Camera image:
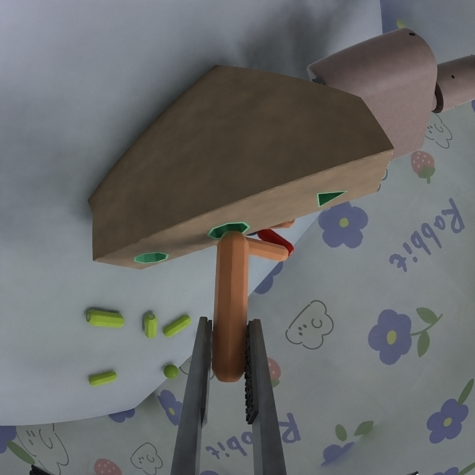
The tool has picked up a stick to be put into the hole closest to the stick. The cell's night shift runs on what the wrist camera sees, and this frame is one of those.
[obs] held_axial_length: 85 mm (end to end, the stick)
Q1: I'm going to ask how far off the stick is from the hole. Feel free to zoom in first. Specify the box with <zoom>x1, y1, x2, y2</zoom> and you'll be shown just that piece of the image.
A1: <zoom>180, 200, 340, 360</zoom>
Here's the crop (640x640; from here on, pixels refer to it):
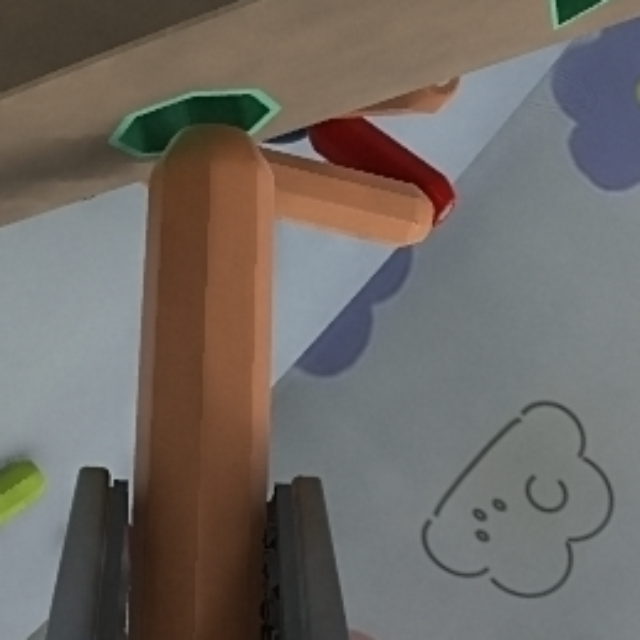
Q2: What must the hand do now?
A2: Swing the stick's back end 13.8° to the right and 3.0° further from the camera, pivoting on its leading end. Shift the stick 2 mm to the left and 2 mm nearer to the camera. Then push it straight in.
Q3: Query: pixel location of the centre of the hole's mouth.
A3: [194, 125]
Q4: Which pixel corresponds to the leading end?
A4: [213, 136]
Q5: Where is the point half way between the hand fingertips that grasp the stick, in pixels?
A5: [196, 532]
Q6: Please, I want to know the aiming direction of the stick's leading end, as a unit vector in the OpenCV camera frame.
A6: [0.03, -0.94, 0.35]
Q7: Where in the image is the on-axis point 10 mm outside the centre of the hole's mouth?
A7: [208, 188]
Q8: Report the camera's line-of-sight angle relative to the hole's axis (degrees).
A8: 70.4°
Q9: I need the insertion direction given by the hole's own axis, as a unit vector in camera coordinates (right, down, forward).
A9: [-0.21, -0.93, 0.30]
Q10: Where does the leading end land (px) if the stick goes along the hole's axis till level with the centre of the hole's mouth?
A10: [211, 126]
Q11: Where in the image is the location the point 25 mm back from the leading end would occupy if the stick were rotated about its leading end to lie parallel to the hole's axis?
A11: [249, 298]
